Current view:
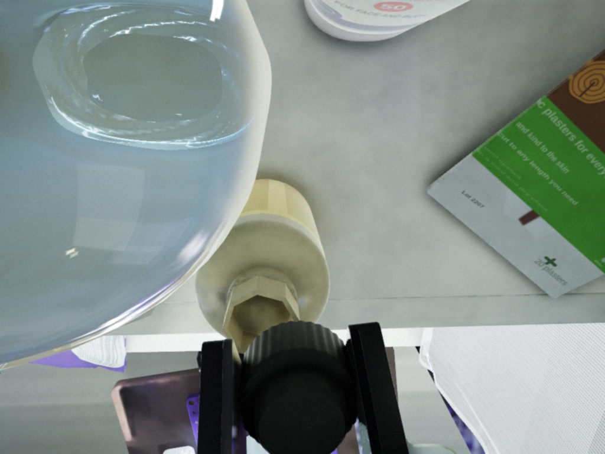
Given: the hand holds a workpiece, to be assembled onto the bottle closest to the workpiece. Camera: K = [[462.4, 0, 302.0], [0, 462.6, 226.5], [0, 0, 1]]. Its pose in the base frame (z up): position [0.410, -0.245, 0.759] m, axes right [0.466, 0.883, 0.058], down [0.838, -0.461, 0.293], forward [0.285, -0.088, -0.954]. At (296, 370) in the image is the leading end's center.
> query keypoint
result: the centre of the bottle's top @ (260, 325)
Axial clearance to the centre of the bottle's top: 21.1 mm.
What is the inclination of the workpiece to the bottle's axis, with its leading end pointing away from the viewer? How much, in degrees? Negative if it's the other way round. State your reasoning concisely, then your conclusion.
If it were straight, the workpiece would be seen about 34° from end-on
It's seen about 33° from end-on
Its back end leans 34 - 33 = 1° toward the viewer, so its leading end points away from the viewer
Final answer: 1
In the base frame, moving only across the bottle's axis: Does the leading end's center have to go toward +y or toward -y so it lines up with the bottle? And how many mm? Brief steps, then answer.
Move to the right ≈ -9.3 mm, along [0.47, 0.88, 0.00]
Move away from the viewer ≈ -0.8 mm, along [0.88, -0.47, 0.00]
y: -9.3 × 0.88 + -0.8 × -0.47 = -7.8 mm
Final answer: -y, 7.8 mm
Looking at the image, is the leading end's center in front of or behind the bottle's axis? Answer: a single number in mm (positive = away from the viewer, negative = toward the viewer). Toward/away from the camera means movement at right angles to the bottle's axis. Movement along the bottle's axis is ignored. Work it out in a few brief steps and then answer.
Leading end at (296, 370), bottle at (260, 325)
Gap along the axis ≈ 21.1 mm
Pushed straight on, it lands at (293, 327)
Its miss has a component of 2.6 px away from the viewer
Scale that way ≈ 3.12 px/mm
Offset = 2.6 / 3.12 = 0.8 mm
Final answer: 0.8
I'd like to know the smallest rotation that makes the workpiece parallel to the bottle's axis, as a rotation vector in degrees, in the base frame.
[1, 1, 0]
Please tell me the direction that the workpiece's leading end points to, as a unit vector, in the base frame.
[0.03, -0.01, -1.00]
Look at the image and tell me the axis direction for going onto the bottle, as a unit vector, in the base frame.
[0.00, 0.00, -1.00]
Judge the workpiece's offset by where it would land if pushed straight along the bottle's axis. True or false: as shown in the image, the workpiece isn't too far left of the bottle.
True
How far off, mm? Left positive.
-9.3 mm
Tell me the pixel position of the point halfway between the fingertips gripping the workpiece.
(294, 345)
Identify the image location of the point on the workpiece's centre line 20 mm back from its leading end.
(301, 426)
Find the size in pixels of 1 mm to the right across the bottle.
3.5
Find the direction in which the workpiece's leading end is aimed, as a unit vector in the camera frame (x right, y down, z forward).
[-0.06, -0.26, 0.96]
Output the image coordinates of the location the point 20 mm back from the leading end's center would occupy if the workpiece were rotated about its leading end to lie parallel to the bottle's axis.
(301, 428)
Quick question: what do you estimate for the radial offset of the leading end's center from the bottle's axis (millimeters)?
9.4 mm
